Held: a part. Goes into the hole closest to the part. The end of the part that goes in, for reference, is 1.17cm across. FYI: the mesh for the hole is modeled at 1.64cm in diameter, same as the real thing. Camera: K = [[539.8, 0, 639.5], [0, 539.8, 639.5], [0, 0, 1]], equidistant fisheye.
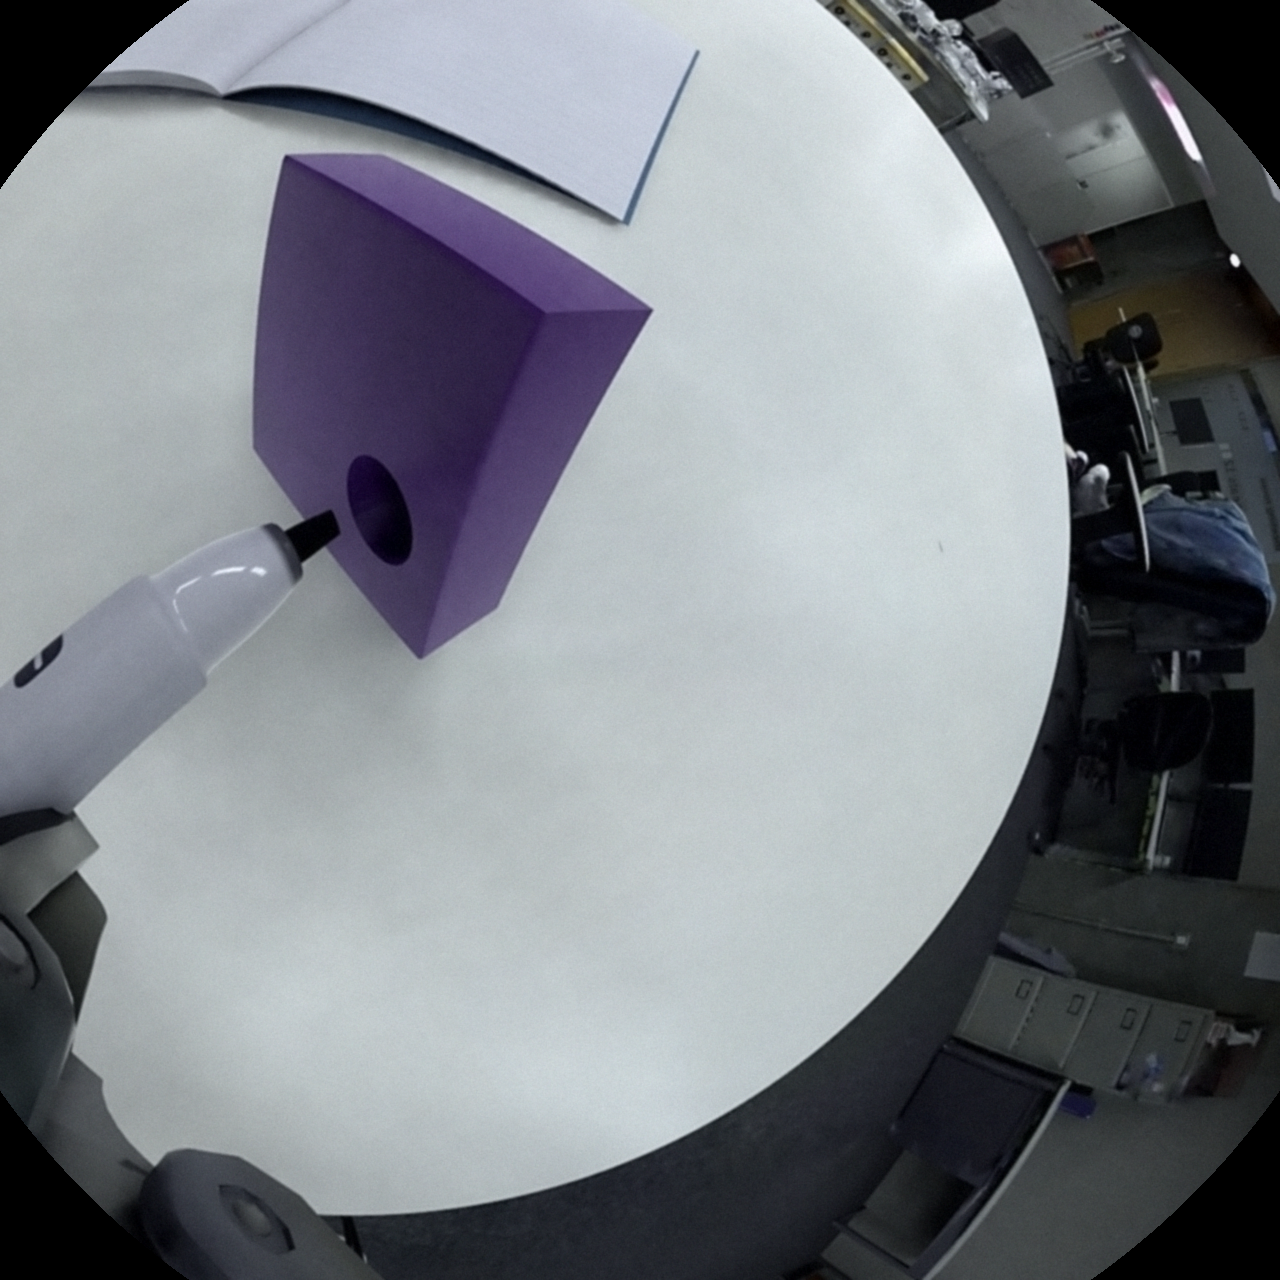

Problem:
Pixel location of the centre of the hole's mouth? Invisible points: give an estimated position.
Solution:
(377, 511)

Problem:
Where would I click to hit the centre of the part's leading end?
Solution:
(339, 519)

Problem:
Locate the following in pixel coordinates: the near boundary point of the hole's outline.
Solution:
(404, 500)

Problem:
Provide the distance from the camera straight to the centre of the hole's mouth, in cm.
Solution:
7.7 cm

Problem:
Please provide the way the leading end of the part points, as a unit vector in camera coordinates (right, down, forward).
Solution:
[0.55, -0.56, 0.62]

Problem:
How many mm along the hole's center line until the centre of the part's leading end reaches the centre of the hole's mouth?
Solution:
4.9 mm

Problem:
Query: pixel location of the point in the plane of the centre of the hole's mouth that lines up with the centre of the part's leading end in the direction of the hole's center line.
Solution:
(367, 506)

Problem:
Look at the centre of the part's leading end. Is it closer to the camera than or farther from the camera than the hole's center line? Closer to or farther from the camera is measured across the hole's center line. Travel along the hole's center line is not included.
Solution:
Farther

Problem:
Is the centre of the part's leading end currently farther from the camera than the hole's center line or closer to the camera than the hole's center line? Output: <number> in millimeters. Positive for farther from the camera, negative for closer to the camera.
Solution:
+2.2

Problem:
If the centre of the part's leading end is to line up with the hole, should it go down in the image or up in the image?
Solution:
Down

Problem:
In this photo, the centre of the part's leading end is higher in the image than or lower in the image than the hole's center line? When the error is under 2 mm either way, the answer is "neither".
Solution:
neither

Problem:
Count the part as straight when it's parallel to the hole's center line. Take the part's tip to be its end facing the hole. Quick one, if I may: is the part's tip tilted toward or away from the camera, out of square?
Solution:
Toward

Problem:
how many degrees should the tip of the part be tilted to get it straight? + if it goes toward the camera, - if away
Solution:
-3°
